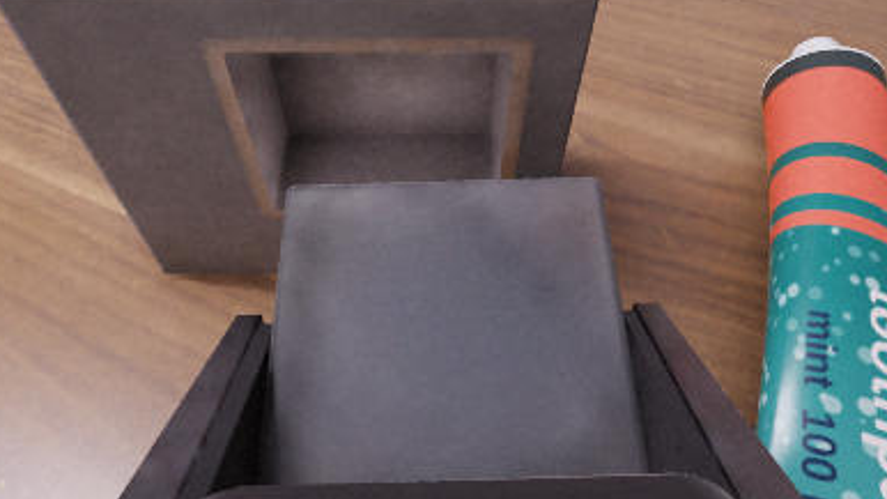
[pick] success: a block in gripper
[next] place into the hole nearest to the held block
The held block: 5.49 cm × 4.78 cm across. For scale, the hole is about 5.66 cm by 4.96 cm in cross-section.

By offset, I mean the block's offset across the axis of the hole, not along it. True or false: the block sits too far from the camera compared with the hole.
True
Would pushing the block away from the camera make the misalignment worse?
Yes
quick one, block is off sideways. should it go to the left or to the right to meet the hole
to the left
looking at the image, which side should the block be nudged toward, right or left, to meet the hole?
left
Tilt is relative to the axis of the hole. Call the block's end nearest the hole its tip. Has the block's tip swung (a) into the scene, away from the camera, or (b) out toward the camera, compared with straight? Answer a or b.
b
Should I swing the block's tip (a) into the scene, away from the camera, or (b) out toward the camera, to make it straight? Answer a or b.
a
